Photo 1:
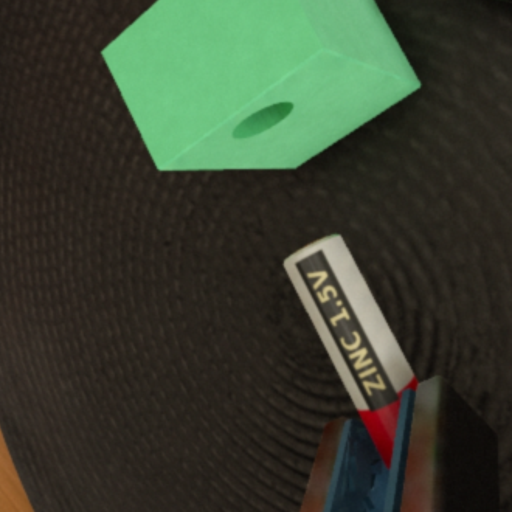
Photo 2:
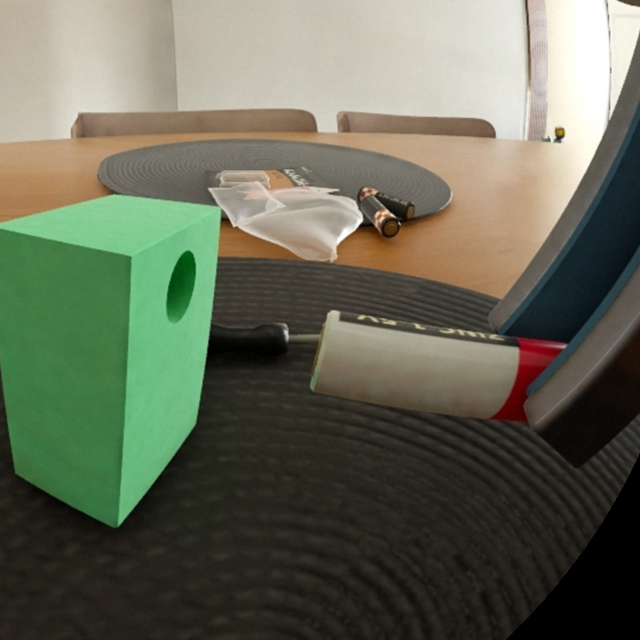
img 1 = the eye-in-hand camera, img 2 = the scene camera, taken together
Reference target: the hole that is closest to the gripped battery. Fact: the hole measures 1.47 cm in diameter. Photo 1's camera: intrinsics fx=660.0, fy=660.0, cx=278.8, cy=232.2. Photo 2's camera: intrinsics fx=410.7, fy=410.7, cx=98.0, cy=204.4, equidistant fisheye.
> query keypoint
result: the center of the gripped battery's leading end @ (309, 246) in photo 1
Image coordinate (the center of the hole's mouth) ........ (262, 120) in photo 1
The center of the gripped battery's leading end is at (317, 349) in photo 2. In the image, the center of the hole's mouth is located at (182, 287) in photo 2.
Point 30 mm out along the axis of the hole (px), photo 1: (326, 244)
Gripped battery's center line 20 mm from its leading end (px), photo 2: (425, 368)
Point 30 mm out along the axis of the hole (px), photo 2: (334, 316)
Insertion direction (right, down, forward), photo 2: [-0.83, -0.11, 0.55]
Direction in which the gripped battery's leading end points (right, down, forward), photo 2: [-0.83, -0.12, 0.54]
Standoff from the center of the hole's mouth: 0.0281 m
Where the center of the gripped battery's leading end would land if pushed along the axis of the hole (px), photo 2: (169, 317)
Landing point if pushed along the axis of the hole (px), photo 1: (253, 135)
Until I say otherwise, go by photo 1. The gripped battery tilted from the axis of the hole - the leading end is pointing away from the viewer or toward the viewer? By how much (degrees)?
0 degrees
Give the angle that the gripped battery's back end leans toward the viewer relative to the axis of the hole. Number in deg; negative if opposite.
0
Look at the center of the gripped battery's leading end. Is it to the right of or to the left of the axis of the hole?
Left
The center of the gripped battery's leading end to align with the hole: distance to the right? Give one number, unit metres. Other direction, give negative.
0.0033
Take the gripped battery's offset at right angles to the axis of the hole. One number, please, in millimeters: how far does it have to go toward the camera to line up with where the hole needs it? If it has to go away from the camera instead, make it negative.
+6.1 mm
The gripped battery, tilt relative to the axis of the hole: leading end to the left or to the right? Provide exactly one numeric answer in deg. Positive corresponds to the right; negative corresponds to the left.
0
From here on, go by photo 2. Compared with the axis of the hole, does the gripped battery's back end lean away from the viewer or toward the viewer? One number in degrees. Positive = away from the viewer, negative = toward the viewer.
0
